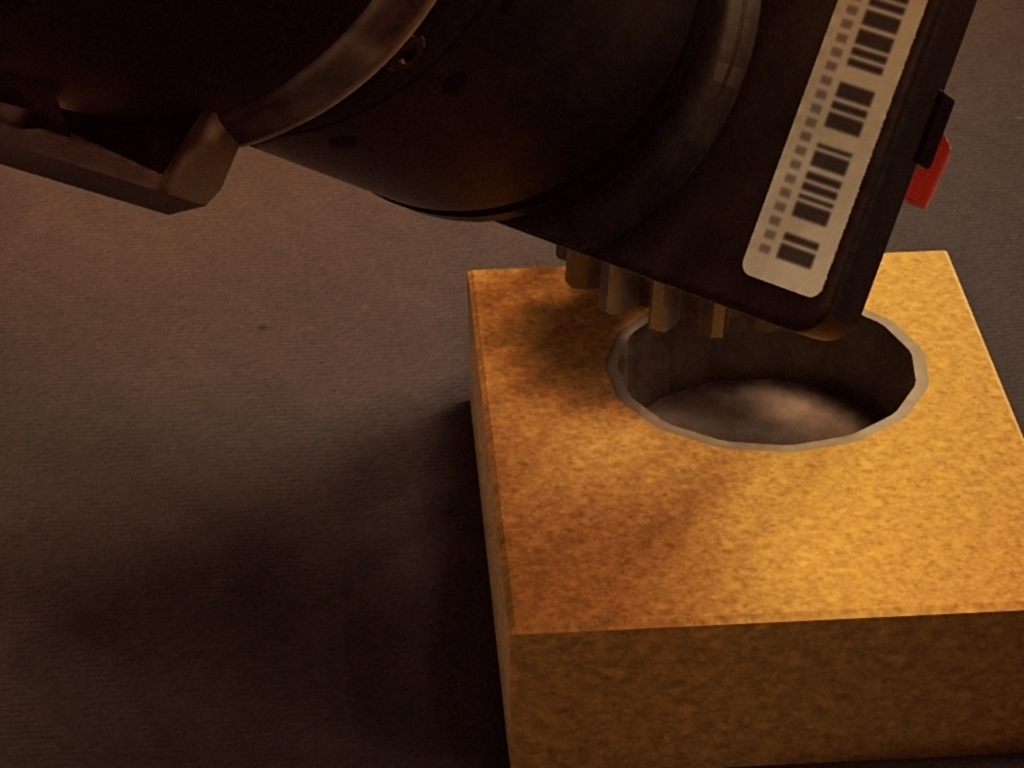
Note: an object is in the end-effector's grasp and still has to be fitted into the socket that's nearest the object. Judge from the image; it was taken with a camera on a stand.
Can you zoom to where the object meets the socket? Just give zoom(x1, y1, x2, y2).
zoom(394, 0, 1024, 630)
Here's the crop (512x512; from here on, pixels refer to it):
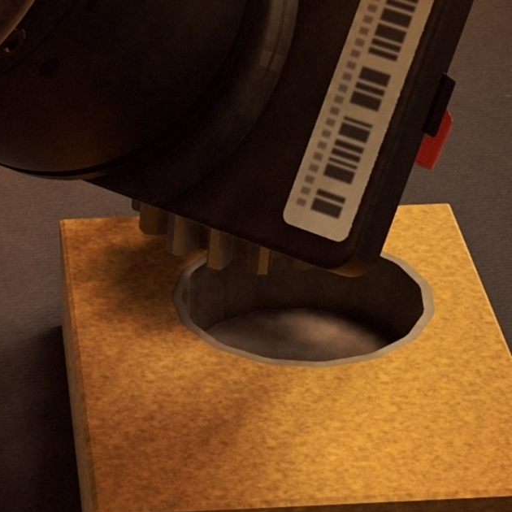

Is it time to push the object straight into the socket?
Not yet. Tilt the object's rear end 3 degrees left, pivoting on its lower end. Move the object 10.5 mm right and 10.9 mm towards the camera. Then push it straight in.

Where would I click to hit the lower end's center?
x=247, y=214

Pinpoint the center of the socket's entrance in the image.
x=302, y=297

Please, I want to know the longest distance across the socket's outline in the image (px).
240 px

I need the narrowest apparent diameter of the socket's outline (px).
121 px

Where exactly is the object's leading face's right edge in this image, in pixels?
x=364, y=223

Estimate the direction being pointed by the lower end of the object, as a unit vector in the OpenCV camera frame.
[-0.05, 0.84, 0.54]

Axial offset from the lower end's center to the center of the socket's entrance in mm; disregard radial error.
10.9 mm

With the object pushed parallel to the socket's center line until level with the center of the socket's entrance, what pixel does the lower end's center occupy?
x=246, y=265

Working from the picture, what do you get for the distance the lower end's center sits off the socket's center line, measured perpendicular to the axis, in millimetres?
15.1 mm
